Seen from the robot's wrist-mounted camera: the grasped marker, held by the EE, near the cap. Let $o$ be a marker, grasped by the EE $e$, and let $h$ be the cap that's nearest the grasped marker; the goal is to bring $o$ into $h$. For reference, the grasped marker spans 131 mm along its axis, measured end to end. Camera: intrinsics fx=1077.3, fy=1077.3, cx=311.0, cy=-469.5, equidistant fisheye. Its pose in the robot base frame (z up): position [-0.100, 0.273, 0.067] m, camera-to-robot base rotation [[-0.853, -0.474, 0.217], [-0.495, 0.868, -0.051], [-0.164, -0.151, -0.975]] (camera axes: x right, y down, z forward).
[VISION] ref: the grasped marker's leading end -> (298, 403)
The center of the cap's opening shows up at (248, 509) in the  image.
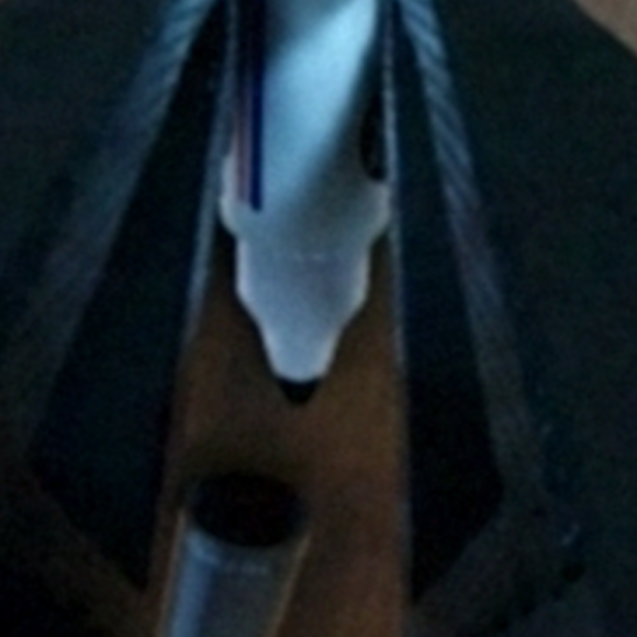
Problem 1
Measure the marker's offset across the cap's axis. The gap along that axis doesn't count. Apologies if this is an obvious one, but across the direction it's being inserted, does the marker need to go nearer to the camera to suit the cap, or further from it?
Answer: further
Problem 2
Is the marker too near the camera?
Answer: Yes
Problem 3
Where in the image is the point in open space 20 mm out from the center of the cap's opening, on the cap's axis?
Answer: (276, 395)
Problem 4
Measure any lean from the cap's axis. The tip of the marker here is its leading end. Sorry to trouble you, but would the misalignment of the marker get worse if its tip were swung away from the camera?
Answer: Yes
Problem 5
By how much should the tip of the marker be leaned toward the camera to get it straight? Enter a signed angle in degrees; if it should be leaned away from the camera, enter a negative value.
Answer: 7°
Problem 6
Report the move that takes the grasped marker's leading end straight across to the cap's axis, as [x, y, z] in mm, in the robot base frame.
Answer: [2.5, 0.9, -2.7]
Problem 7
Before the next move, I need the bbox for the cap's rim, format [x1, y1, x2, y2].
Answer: [191, 474, 305, 546]
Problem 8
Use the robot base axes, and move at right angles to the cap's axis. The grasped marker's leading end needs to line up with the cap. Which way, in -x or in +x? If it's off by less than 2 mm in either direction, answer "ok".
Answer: +x
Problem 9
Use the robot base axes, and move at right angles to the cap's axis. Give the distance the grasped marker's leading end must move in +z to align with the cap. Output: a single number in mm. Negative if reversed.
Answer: -2.7
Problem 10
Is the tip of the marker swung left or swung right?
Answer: It's swung right.
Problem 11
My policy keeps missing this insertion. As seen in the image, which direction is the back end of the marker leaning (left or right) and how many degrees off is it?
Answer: Left, 8 degrees
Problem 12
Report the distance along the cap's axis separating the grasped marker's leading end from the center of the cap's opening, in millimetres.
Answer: 21.7
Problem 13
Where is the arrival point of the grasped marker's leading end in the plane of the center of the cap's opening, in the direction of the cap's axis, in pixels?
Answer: (265, 528)
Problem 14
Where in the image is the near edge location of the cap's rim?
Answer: (238, 544)
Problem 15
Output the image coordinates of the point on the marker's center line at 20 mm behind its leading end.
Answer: (303, 270)
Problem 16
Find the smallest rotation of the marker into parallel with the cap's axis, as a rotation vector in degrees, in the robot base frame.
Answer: [7, 2, -7]
